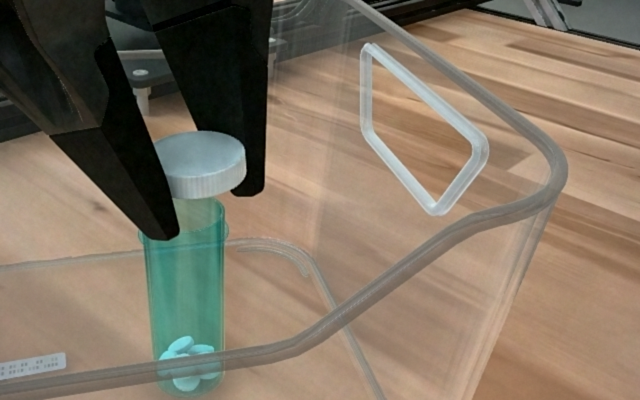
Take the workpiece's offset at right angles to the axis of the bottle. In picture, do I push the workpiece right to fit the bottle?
No
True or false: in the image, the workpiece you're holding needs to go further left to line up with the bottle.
True
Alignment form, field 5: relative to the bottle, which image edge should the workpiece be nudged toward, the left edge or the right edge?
Left edge
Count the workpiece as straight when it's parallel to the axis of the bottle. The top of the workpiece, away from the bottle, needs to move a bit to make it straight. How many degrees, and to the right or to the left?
4° to the right
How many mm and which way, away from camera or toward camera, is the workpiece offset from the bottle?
3.3 mm toward the camera.
